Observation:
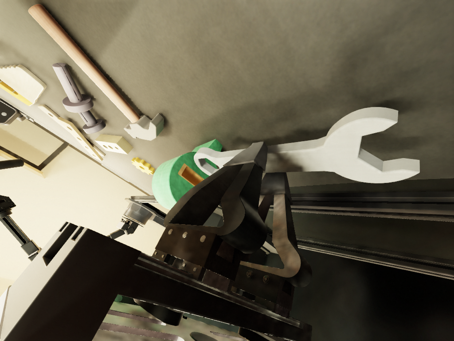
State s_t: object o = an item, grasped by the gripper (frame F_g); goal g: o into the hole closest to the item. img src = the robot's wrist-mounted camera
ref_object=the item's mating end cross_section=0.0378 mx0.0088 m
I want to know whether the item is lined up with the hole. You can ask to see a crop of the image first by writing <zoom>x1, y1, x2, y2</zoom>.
<zoom>120, 50, 320, 250</zoom>
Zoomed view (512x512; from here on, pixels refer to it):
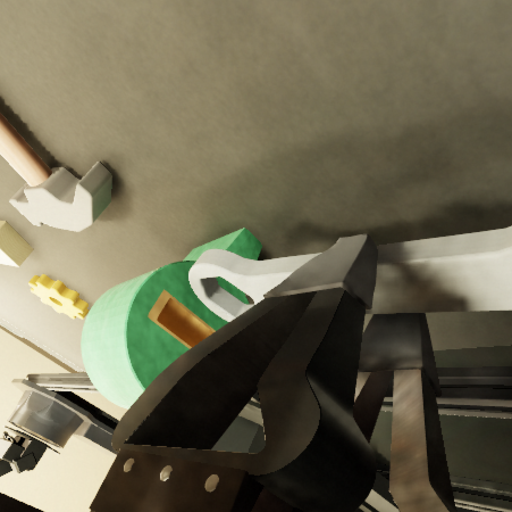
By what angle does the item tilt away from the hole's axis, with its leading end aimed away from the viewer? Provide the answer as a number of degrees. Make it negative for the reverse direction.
-1
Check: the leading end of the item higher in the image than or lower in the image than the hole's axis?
higher
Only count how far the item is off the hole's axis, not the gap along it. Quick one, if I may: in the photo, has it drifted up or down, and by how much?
Up, 17.0 mm
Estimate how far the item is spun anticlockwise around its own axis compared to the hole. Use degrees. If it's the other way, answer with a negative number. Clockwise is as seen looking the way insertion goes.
-5
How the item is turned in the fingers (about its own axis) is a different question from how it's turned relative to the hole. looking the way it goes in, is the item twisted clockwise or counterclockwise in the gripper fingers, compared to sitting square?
clockwise
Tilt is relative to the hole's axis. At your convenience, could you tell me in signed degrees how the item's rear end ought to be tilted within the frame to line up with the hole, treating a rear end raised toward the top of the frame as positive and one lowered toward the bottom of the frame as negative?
+6°
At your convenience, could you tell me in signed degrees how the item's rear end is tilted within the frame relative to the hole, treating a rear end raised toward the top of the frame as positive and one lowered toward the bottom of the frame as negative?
-6°
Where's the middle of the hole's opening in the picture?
(198, 336)
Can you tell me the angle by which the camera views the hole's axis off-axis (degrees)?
32 degrees
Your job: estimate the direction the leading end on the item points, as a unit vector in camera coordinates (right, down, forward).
[-0.69, 0.02, 0.73]
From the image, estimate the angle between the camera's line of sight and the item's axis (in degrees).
36 degrees
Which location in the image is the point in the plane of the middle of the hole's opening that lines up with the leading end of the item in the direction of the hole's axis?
(193, 297)
